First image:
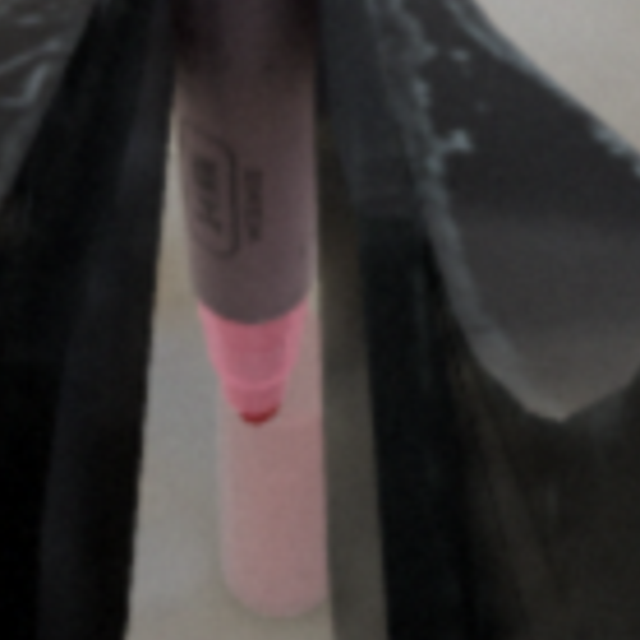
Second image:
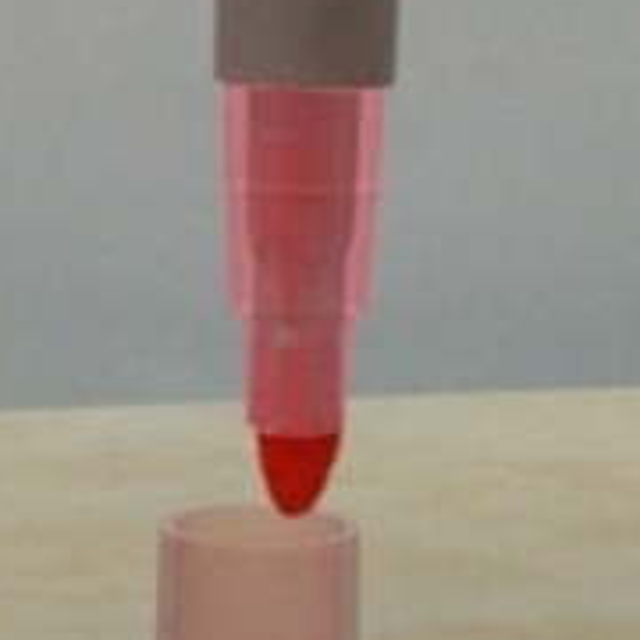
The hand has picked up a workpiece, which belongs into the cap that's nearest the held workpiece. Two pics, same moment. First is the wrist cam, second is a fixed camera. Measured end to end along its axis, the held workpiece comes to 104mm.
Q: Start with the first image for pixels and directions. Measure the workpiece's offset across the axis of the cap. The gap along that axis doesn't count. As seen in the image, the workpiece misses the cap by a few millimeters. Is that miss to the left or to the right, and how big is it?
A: To the left, 2.6 mm
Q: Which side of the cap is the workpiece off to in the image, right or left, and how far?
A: Left, 2.6 mm
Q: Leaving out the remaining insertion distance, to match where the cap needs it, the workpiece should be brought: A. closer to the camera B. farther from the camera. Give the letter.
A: B
